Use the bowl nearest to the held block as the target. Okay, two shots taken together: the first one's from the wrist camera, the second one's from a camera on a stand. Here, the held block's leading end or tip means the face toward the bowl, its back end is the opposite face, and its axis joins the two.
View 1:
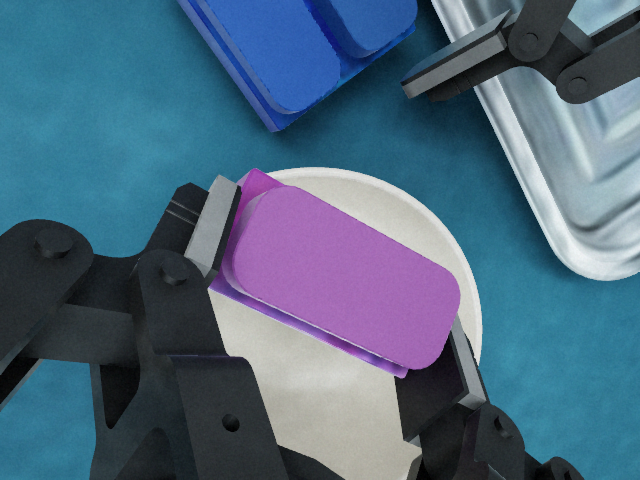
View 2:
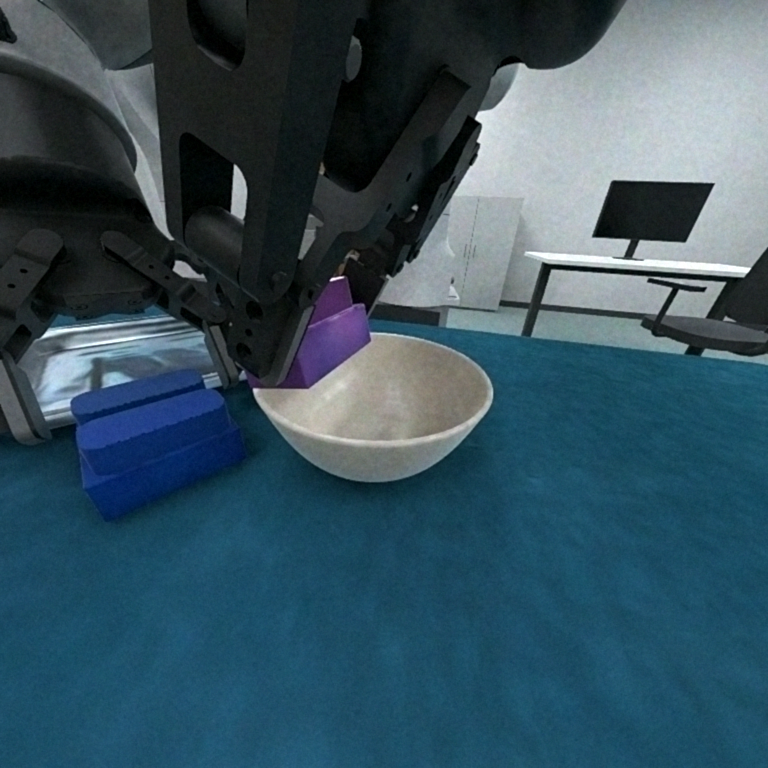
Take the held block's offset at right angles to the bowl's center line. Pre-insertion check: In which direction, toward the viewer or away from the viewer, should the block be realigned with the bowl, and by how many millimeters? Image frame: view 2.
Away from the viewer, 4.7 mm
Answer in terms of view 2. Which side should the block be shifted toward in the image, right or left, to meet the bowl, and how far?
Right, 28.1 mm
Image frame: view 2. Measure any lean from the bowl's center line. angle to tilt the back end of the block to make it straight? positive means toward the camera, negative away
+7°
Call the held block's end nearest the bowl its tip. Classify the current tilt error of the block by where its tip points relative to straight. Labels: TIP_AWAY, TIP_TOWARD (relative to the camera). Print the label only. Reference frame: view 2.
TIP_TOWARD
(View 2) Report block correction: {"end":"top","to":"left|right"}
{"end":"top","to":"right"}
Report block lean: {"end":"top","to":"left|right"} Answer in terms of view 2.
{"end":"top","to":"left"}
